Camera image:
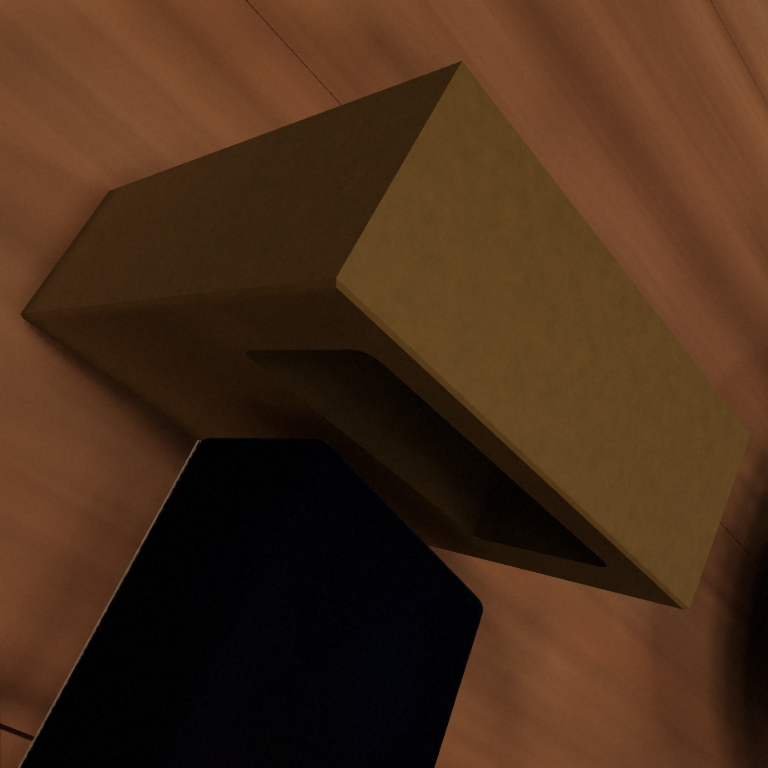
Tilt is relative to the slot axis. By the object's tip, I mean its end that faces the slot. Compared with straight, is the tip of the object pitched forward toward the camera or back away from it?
The tip is pitched back away from the camera.

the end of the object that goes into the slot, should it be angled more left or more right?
right

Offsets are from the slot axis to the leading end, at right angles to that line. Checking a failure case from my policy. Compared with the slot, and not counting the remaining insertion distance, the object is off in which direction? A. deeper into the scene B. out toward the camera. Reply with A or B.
A

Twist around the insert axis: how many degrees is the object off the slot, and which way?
9°, clockwise

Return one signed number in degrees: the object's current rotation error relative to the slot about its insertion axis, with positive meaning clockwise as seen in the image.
9

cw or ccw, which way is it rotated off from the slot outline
cw

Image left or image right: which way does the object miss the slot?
Image left

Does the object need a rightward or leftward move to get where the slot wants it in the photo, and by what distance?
Rightward, 7.0 mm

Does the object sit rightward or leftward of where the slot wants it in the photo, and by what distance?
Leftward, 7.0 mm
